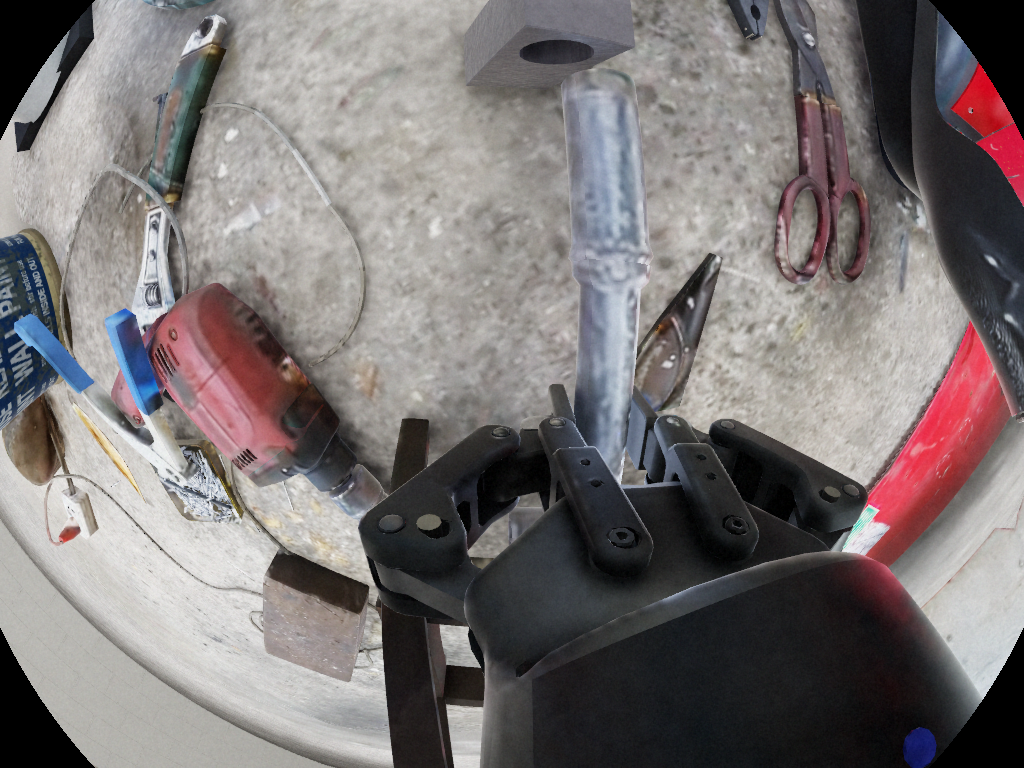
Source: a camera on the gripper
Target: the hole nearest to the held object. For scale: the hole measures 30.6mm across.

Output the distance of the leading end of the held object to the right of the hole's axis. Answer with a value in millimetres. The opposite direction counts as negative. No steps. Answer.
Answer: 15.6

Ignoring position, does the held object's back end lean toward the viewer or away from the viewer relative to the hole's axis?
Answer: Toward

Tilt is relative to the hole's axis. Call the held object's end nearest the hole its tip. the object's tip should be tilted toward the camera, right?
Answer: yes

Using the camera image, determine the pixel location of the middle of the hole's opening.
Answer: (556, 53)

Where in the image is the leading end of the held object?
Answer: (597, 86)

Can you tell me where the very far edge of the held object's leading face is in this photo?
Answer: (597, 101)

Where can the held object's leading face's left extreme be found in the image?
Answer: (560, 87)

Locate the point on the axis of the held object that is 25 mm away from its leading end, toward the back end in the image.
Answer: (603, 139)

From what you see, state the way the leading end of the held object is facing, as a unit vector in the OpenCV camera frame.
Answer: [-0.05, -0.97, -0.24]

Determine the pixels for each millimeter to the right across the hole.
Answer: 2.5

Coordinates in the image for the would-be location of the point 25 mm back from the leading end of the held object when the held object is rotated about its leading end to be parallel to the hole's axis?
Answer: (600, 143)

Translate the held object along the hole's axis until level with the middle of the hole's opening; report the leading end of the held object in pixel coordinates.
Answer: (595, 51)
